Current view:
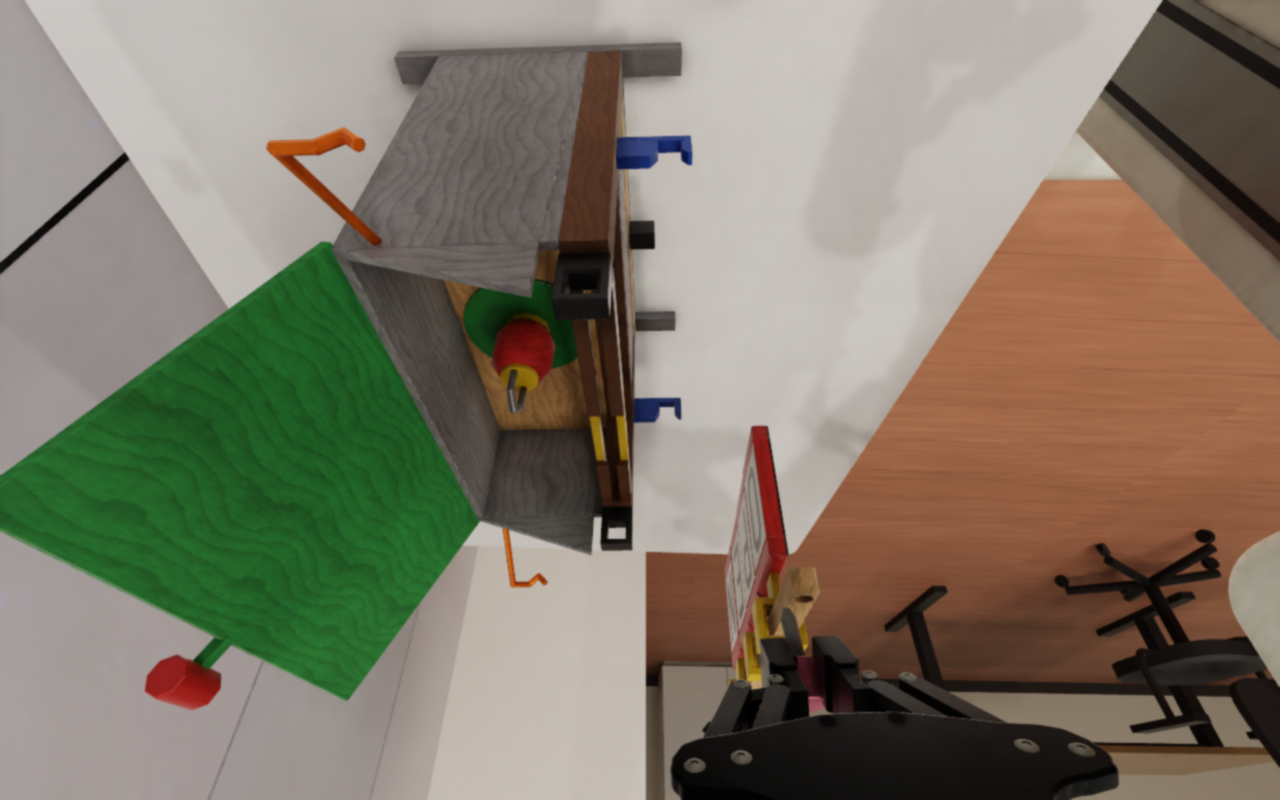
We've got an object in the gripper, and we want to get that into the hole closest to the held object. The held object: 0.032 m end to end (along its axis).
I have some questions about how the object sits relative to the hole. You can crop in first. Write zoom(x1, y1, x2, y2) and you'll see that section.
zoom(710, 590, 850, 730)
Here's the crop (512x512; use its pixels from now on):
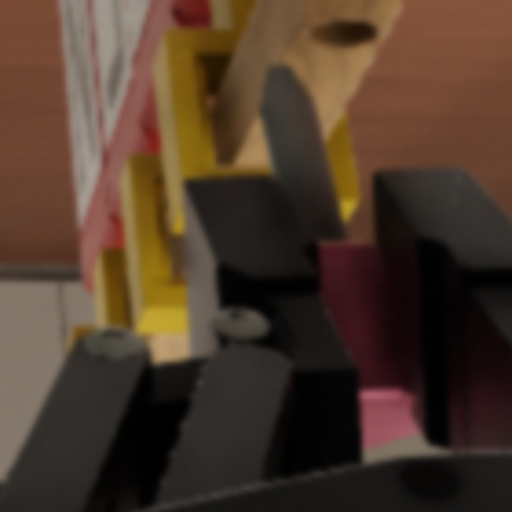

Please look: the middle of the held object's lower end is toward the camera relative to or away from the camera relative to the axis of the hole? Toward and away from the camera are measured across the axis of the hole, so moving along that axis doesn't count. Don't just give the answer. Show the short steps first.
Leading end at (278, 67), hole at (340, 33)
Gap along the axis ≈ 2.2 mm
Pushed straight in, it lands at (274, 44)
Its miss has a component of 5.8 px away from the camera
Scale that way ≈ 3.59 px/mm
Offset = 5.8 / 3.59 = 1.6 mm
Answer: Away

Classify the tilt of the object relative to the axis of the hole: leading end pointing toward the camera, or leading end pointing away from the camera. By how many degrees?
Away, 8°

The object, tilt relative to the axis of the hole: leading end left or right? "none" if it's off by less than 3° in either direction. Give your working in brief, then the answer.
Leading end at (278, 67)
20 mm back along its center line: (326, 280)
If it were straight, that would be at (312, 291)
The difference has a component of 16.4 px right
At about 11.43 px/mm, that's 16.4 / 11.43 = 1.4 mm
Its tail end leans asin(1.4 / 20) = 4° that way, so its leading end points left
Answer: Left
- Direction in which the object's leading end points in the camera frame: [-0.03, -0.68, 0.73]
